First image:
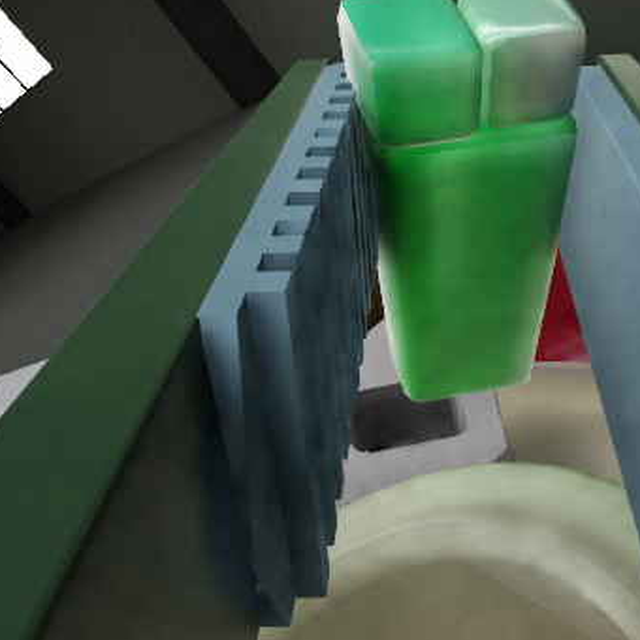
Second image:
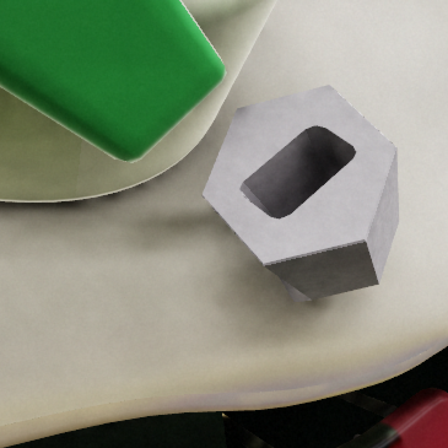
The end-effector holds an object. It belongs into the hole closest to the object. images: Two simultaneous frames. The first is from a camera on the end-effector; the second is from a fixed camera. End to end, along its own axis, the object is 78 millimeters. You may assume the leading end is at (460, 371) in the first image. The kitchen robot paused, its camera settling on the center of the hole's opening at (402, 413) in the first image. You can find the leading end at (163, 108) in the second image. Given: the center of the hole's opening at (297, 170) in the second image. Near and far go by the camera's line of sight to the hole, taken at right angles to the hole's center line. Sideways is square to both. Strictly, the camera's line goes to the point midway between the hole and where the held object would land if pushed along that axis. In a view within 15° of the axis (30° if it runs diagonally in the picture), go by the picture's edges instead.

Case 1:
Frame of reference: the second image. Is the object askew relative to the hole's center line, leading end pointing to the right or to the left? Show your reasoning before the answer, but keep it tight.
Leading end at (163, 108)
10 mm back along its center line: (109, 58)
If it were straight, that would be at (114, 55)
The difference has a component of 5.6 px to the left
At about 7.95 px/mm, that's 5.6 / 7.95 = 0.7 mm
Its rear end leans asin(0.7 / 10) = 4° that way, so its leading end points to the right
Final answer: Right
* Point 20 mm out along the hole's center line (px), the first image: (390, 375)
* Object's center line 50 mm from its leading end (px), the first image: (470, 200)
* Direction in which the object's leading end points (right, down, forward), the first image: [0.00, 0.58, 0.81]
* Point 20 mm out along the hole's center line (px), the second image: (265, 112)
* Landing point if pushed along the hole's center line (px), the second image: (240, 190)
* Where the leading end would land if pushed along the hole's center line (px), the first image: (466, 427)
